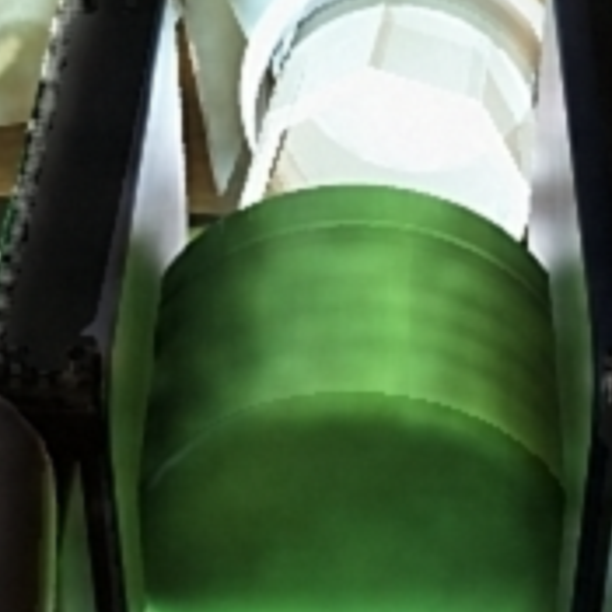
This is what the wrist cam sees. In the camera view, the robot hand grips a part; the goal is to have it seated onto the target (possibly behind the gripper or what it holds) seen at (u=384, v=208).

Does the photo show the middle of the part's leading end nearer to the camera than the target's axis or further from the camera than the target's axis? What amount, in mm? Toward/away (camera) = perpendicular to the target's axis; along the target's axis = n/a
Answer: 0.3 mm further
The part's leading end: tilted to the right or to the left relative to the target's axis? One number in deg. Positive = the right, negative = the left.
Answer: -8
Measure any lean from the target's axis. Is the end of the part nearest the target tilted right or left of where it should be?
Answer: left
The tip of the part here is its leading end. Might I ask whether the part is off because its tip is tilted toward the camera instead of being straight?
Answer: Yes
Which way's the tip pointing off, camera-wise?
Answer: Toward the camera.
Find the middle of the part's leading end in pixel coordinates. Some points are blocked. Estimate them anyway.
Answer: (357, 352)
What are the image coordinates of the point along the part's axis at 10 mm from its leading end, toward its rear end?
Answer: (354, 470)
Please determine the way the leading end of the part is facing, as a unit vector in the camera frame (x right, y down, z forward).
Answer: [-0.01, -0.63, 0.77]
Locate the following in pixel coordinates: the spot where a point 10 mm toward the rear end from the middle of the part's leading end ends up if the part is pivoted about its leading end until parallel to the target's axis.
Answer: (338, 439)
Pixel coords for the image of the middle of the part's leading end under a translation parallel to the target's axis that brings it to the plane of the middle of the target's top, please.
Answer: (388, 213)
